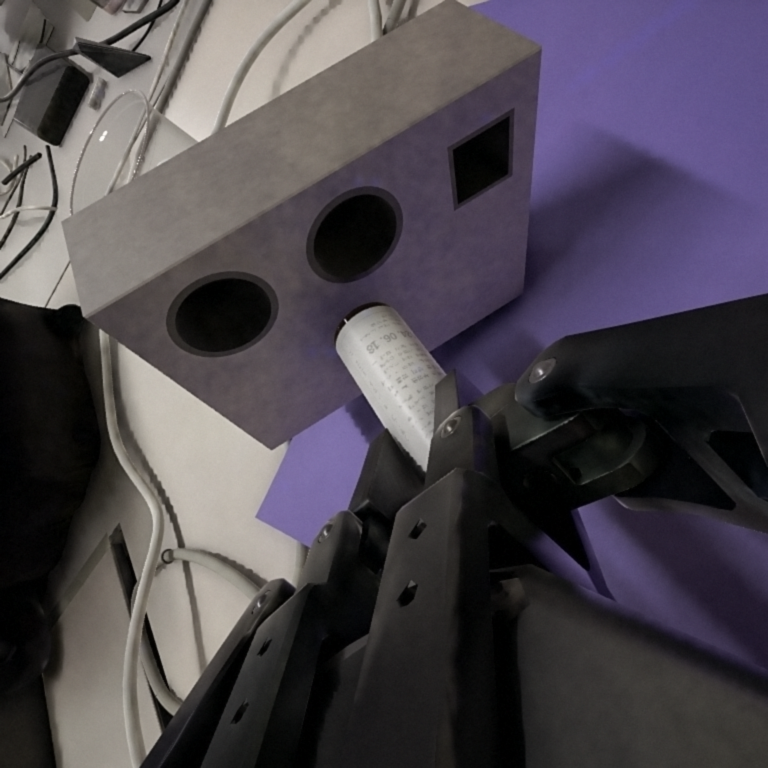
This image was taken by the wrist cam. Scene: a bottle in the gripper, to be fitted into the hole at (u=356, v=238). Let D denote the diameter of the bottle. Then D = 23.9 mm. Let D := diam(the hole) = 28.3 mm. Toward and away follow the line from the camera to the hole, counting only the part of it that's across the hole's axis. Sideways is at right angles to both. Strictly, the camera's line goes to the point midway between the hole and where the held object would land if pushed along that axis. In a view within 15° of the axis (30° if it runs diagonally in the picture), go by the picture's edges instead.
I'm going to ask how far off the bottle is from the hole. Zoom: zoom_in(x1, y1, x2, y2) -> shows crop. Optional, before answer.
zoom_in(220, 90, 630, 500)
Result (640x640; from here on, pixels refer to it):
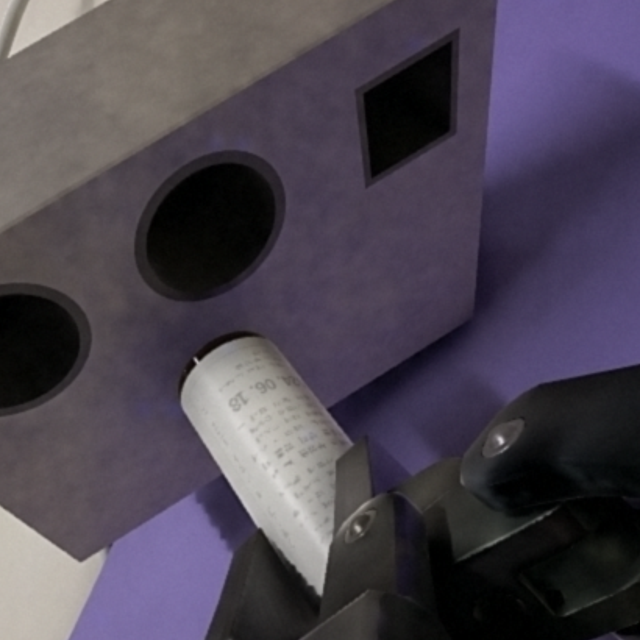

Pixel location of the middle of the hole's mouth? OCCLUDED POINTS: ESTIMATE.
(213, 232)

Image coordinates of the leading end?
(223, 370)

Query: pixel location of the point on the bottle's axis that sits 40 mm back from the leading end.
(322, 509)

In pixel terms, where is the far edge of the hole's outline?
(240, 274)

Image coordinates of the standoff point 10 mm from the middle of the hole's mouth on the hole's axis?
(237, 261)

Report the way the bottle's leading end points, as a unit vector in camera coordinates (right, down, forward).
[-0.48, -0.71, 0.51]

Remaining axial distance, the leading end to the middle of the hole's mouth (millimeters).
12.2 mm

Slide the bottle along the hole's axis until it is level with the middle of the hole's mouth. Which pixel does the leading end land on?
(198, 334)

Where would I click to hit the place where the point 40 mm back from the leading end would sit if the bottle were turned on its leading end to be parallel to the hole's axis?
(322, 511)

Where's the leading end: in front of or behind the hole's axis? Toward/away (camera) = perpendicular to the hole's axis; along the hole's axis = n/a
Behind

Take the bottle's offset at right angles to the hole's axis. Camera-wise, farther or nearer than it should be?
Farther

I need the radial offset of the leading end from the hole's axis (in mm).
26.2 mm
